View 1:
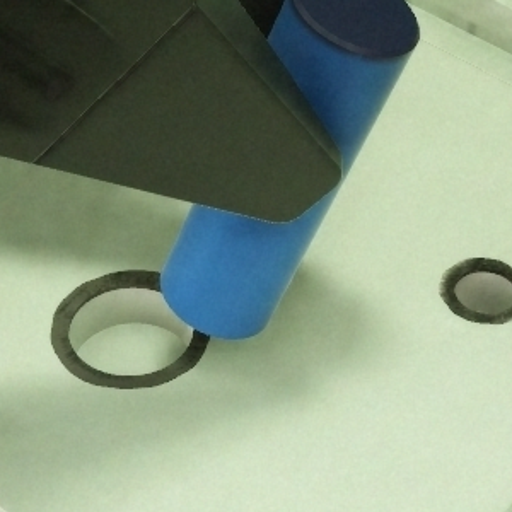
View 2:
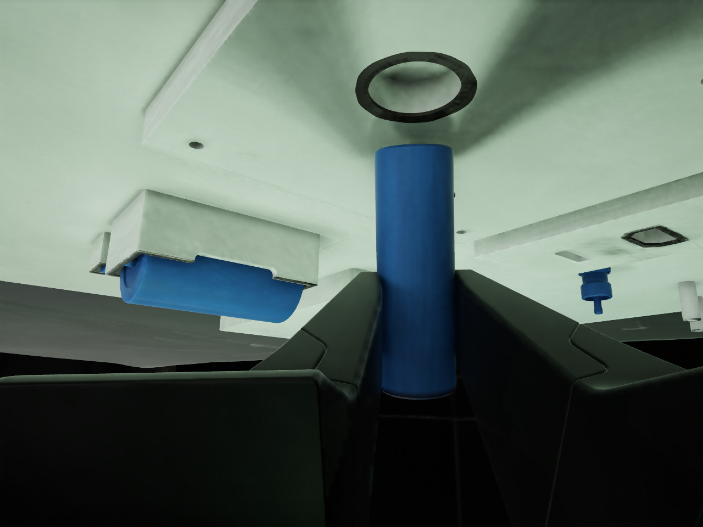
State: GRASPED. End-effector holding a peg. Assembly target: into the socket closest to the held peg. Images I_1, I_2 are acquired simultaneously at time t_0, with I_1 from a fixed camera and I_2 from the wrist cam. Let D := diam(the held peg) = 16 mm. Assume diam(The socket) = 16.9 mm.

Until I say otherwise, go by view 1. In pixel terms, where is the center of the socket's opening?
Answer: [130, 329]
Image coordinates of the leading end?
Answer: [215, 297]
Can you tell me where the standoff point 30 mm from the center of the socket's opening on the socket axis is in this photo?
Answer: [120, 164]
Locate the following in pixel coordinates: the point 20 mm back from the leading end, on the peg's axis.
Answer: [267, 190]
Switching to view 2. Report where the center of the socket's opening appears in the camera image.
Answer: [414, 91]
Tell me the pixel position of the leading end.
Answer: [413, 149]
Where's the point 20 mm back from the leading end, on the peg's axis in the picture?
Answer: [415, 248]
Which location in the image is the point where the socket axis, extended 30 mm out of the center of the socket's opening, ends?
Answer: [416, 245]
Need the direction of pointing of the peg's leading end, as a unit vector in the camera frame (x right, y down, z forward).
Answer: [-0.02, -1.00, -0.06]
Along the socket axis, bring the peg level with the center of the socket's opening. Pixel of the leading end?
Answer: [413, 124]
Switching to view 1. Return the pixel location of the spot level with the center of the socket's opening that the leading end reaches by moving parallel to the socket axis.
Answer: [215, 326]
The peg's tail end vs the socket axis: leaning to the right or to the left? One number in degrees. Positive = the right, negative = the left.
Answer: 20
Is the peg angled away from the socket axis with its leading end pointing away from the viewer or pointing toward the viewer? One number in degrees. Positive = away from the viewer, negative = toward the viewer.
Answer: -1
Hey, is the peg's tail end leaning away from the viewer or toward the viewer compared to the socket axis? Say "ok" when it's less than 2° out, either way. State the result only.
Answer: ok
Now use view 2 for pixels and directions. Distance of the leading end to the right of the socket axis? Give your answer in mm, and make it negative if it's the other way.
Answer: -0.3
